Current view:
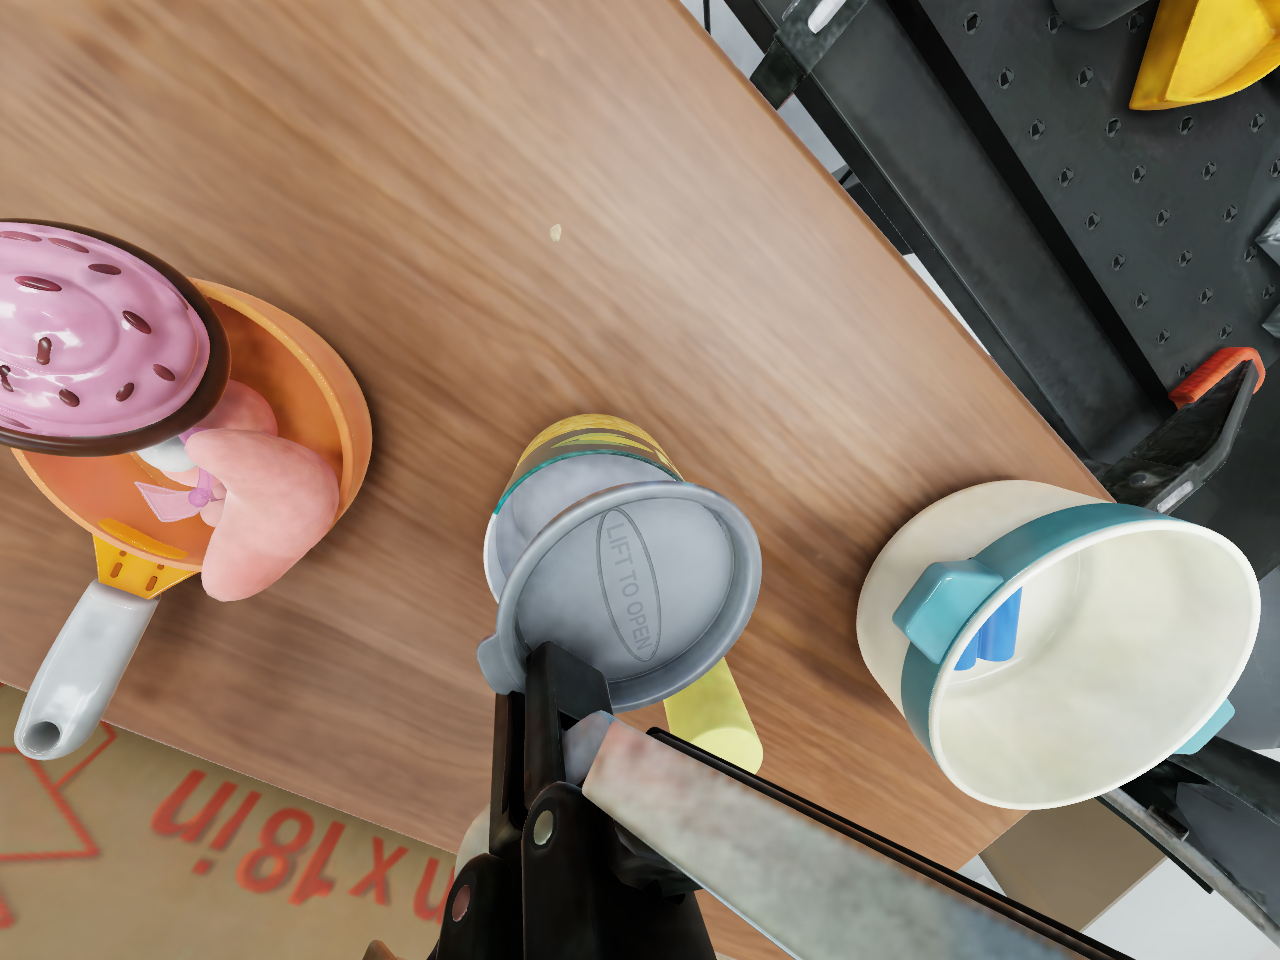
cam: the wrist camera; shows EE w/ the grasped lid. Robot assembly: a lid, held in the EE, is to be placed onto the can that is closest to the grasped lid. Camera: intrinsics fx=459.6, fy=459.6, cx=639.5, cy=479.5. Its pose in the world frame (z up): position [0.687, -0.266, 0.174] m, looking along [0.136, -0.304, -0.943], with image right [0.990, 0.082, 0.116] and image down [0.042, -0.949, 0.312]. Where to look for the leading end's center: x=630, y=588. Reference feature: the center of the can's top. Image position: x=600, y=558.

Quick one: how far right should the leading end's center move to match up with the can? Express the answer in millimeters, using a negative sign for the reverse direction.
-7
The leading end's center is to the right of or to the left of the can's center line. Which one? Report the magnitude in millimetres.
7 mm right
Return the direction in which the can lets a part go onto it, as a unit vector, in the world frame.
[0.00, 0.00, -1.00]
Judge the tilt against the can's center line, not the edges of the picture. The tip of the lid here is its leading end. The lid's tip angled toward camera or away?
toward
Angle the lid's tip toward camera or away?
away
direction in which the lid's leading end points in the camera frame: [-0.32, -0.38, 0.87]
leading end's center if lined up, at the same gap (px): x=602, y=589
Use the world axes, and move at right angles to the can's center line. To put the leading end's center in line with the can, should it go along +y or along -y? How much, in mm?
0 mm
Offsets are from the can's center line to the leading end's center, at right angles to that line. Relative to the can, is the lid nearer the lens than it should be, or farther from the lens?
Farther
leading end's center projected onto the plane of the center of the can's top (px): x=624, y=558
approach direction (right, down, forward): [-0.12, -0.31, 0.94]
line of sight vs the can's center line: 28°
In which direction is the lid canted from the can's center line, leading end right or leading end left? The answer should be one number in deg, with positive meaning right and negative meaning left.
-12
